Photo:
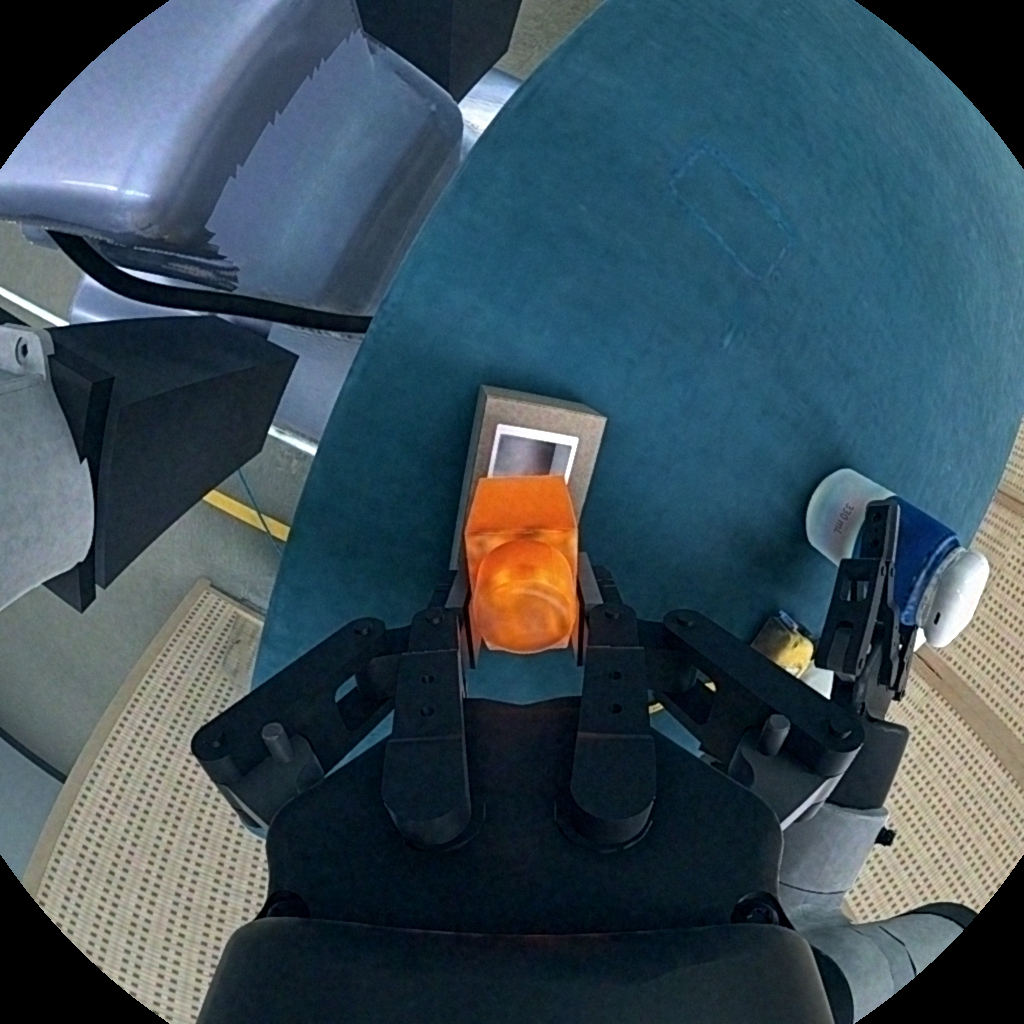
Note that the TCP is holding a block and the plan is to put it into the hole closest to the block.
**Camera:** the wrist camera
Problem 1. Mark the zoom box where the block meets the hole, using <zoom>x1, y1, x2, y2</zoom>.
<zoom>340, 390, 670, 720</zoom>
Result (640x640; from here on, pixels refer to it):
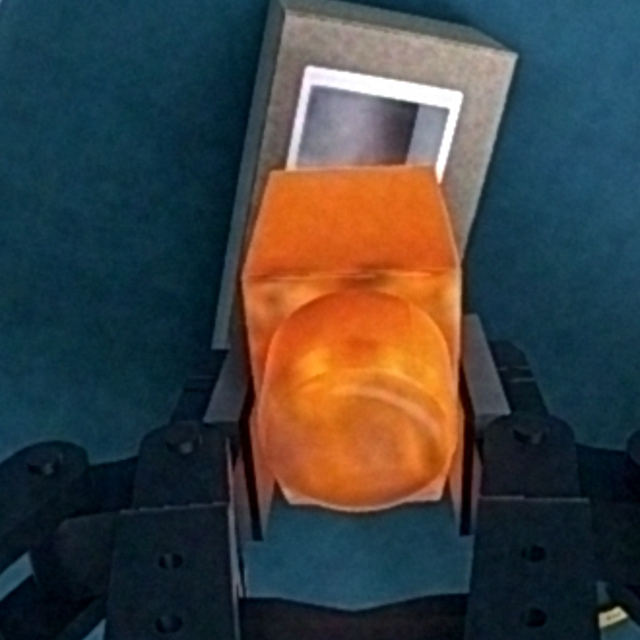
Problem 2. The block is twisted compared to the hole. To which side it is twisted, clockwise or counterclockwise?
Counterclockwise
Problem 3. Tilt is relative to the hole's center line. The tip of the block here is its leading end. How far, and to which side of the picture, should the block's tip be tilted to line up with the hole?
9° to the left
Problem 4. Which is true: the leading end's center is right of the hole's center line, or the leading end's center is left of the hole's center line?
Left
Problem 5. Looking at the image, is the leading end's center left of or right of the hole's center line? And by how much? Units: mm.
5 mm left
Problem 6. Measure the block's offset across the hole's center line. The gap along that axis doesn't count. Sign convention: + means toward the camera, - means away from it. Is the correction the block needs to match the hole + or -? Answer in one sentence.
The correction is +.
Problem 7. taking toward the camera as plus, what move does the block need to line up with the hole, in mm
+5 mm
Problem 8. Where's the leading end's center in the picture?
x=359, y=315
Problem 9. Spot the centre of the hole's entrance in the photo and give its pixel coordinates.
x=352, y=231
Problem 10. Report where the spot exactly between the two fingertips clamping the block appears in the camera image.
x=359, y=382
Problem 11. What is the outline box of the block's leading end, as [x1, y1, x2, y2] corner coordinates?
[270, 163, 435, 440]
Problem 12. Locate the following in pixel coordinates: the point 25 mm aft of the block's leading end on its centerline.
x=359, y=390
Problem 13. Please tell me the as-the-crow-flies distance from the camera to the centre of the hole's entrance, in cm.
18.1 cm
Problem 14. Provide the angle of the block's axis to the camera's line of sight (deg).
30
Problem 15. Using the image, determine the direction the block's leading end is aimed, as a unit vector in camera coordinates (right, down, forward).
[0.03, -0.42, 0.91]
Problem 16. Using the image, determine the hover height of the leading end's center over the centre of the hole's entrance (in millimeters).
27
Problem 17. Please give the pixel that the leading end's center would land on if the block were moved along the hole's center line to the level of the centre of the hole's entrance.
x=338, y=256
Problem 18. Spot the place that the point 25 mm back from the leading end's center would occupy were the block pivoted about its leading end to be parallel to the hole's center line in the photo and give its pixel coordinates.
x=384, y=389
